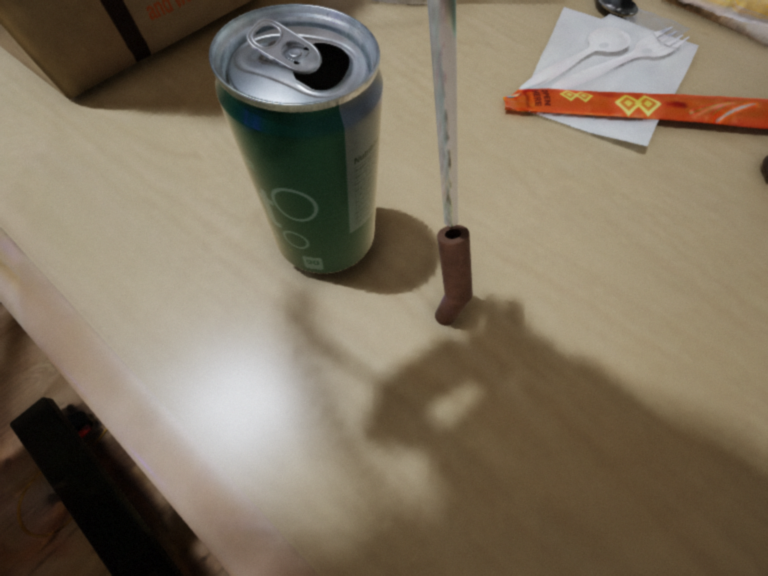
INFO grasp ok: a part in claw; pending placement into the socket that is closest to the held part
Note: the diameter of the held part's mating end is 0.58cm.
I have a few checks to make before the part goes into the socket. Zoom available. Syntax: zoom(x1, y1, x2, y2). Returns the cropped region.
zoom(360, 130, 510, 280)
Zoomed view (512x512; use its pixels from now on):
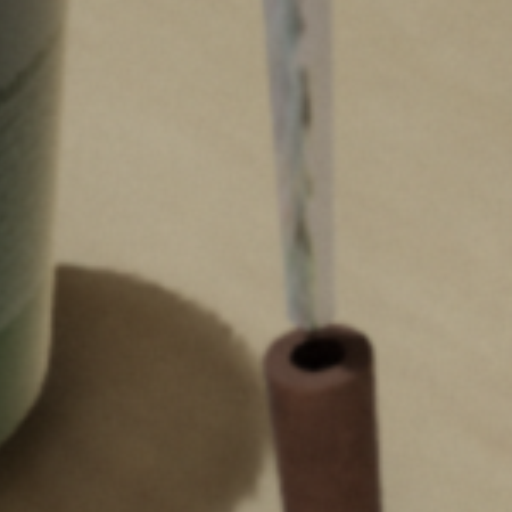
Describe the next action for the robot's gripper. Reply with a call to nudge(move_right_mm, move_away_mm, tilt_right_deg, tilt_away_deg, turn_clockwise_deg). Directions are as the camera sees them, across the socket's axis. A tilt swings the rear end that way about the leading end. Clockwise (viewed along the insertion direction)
nudge(0.2, -0.1, -2, 19, 0)
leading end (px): x=311, y=309
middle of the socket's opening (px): x=317, y=354
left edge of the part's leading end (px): x=285, y=312
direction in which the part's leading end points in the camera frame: [0.20, 0.44, 0.88]
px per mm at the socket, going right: 8.6
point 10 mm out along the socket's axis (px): x=311, y=283
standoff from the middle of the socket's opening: 6.4 mm
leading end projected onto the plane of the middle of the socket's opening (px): x=315, y=354
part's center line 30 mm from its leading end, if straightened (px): x=287, y=53
